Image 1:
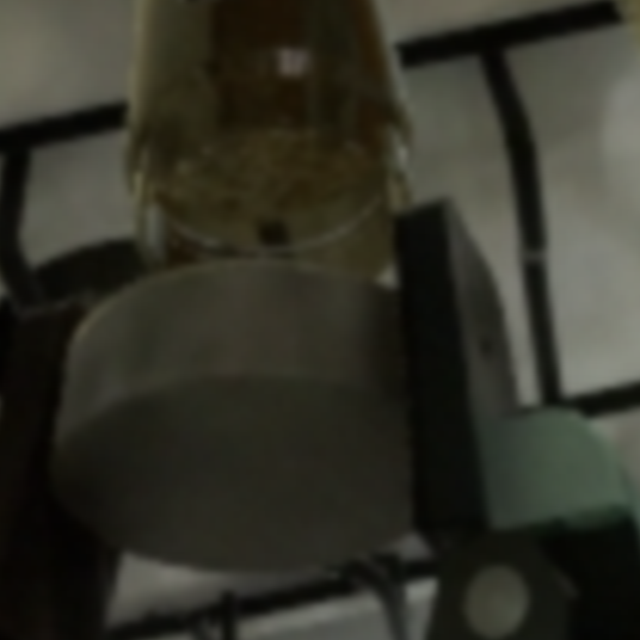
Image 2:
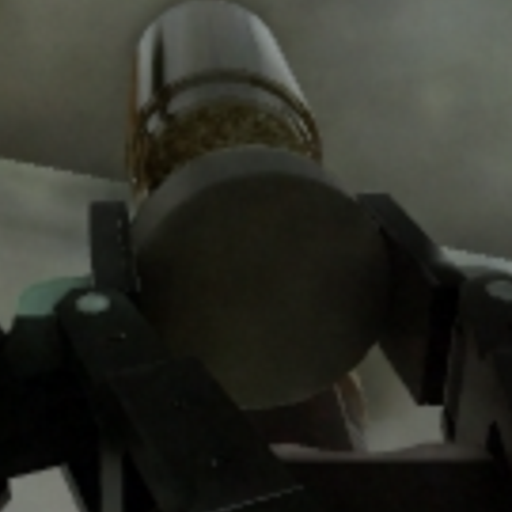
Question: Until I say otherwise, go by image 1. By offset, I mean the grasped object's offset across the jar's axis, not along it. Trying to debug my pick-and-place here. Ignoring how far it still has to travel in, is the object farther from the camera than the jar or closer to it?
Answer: Closer
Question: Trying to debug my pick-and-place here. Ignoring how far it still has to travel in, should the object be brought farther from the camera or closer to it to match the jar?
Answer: Farther
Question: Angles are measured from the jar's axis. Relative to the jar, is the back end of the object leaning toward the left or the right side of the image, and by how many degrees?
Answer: Toward the left side, 4.7 degrees
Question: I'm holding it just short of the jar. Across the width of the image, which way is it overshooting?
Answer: To the left.
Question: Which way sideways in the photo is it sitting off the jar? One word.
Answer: left
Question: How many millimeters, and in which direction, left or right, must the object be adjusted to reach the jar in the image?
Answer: 3 mm, right
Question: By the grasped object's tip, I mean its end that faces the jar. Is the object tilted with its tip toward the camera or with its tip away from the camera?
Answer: It's tilted 5.1° with its tip toward the camera.
